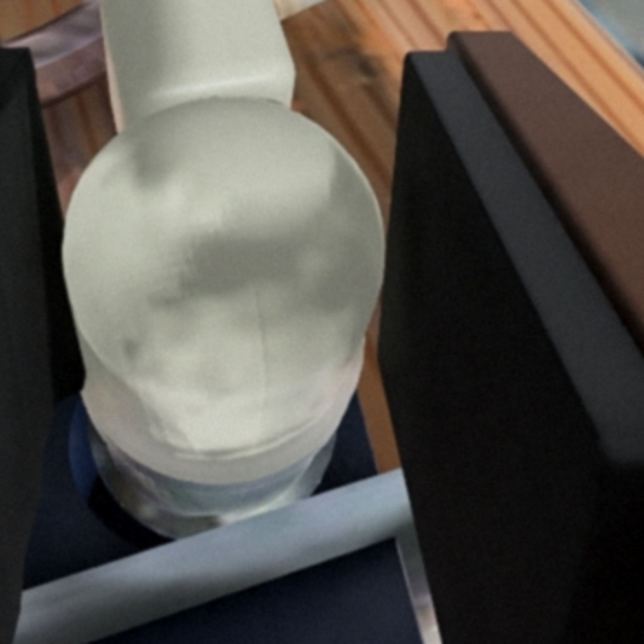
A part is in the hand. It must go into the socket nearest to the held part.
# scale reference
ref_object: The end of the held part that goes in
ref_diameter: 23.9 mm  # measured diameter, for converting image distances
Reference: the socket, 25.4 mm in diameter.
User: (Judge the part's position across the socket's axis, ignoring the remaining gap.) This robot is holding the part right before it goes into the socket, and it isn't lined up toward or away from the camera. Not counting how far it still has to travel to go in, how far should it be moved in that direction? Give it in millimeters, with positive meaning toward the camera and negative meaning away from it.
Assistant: -1.6 mm

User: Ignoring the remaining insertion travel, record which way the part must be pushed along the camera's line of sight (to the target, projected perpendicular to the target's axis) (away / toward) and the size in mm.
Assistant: Away, 1.6 mm

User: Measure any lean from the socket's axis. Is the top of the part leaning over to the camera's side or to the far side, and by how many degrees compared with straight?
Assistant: To the camera's side, 9 degrees.

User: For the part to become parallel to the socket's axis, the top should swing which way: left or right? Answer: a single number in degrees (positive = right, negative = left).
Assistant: 0

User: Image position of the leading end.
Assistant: [212, 415]

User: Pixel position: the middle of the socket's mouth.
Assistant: [191, 433]

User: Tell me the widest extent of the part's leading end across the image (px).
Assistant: 245 px

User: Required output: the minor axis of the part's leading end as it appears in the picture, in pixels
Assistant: 241 px

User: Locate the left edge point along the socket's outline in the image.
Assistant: [69, 428]

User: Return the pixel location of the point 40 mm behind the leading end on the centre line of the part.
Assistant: [227, 213]

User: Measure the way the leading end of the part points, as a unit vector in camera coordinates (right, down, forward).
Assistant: [-0.06, 0.53, 0.84]

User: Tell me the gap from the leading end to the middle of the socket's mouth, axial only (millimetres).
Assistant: 7.5 mm

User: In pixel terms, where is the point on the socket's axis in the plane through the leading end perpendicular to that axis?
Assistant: [192, 399]

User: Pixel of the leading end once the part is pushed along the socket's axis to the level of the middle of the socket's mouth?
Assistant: [210, 448]

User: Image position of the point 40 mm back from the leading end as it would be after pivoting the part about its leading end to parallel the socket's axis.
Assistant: [231, 132]
